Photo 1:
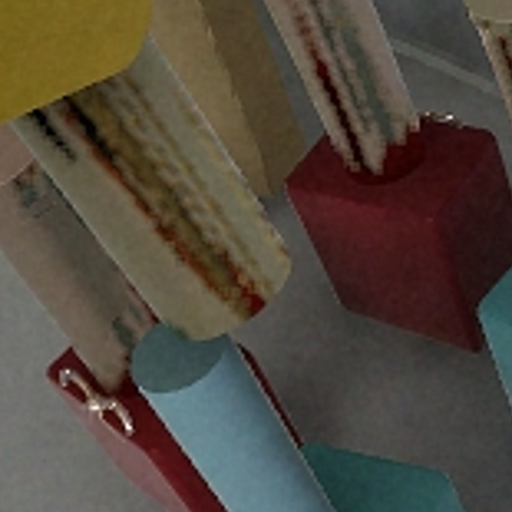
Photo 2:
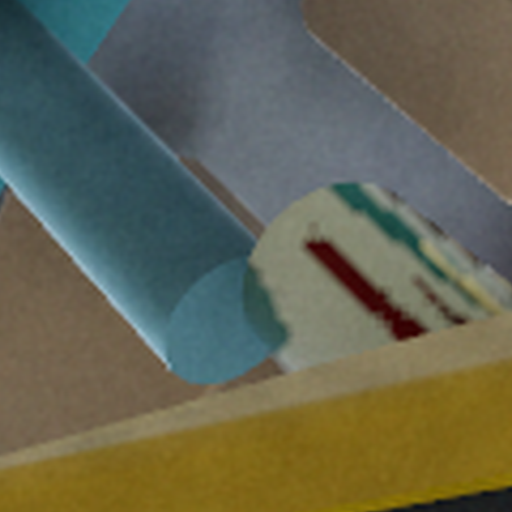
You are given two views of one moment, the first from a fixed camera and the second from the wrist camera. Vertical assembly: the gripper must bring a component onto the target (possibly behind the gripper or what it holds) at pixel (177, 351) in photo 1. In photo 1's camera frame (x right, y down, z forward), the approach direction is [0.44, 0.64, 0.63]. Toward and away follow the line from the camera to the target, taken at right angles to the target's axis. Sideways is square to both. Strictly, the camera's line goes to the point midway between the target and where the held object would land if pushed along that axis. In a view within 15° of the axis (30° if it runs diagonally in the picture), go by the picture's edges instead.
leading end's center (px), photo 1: [228, 289]
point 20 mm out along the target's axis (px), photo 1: [68, 184]
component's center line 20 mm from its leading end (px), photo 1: [99, 106]
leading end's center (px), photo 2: [336, 276]
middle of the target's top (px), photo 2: [232, 321]
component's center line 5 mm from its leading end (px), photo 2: [372, 310]
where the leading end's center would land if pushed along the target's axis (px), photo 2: [317, 258]
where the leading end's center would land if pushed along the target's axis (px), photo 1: [237, 306]

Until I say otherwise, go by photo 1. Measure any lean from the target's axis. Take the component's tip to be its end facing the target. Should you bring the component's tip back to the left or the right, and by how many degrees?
The left, 4°

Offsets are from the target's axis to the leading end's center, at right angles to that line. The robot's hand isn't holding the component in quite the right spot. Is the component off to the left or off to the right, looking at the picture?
It's off to the right.

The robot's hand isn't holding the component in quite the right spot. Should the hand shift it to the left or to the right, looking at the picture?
It should shift it to the left.

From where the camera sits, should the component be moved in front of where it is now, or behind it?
in front

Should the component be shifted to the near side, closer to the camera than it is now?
Yes

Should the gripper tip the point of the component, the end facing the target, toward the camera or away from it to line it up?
Away from it

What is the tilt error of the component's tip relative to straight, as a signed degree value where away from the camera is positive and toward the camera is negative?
-12°

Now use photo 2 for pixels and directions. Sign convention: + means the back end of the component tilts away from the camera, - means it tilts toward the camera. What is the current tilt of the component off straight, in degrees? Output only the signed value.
-12

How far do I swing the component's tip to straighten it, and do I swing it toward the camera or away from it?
12°, toward the camera
